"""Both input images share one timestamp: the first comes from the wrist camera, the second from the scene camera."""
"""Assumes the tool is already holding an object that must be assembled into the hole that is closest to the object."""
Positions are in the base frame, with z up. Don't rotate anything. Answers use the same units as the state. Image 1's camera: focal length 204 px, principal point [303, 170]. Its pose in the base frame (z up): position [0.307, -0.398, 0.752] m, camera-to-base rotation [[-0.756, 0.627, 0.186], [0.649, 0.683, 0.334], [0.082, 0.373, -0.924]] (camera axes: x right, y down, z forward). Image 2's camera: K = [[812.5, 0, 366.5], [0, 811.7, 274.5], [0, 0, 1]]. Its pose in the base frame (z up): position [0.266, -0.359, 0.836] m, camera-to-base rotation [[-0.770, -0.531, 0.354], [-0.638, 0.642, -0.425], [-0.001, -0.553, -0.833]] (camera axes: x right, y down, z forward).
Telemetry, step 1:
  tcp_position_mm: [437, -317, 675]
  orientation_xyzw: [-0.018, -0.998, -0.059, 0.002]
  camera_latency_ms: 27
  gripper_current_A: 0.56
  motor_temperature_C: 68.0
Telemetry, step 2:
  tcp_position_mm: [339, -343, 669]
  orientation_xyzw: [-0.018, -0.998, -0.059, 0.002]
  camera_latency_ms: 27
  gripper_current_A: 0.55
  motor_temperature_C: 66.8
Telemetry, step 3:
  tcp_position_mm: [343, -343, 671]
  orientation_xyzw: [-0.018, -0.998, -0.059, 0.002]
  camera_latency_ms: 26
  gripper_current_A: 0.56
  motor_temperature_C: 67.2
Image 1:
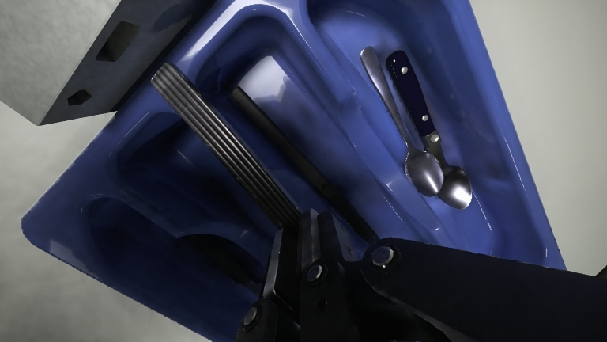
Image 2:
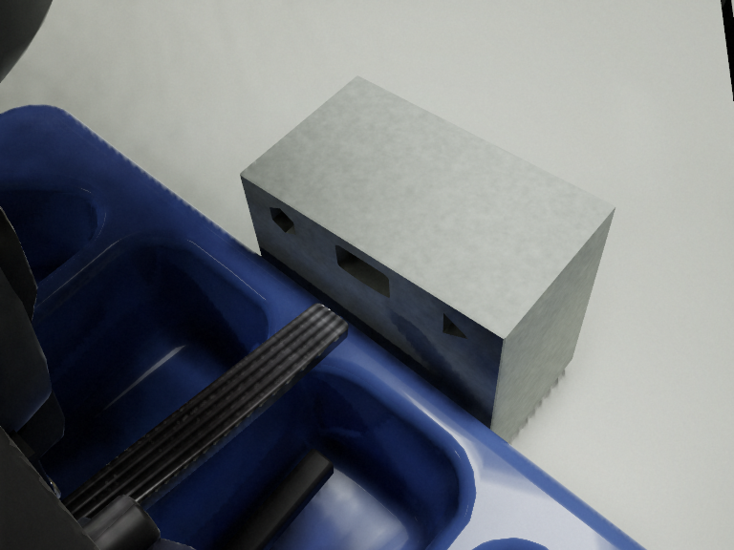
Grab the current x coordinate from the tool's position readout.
343 mm
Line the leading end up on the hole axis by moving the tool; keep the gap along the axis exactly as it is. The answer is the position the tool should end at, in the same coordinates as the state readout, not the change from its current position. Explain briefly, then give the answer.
Now at [343, -343, 671]
Move by [3, 0, 1]
x: 343 + 3 = 346
y: -343 + 0 = -343
z: 671 + 1 = 672
Final answer: [346, -343, 672]
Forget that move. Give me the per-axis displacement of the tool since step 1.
[-94, -26, -4]
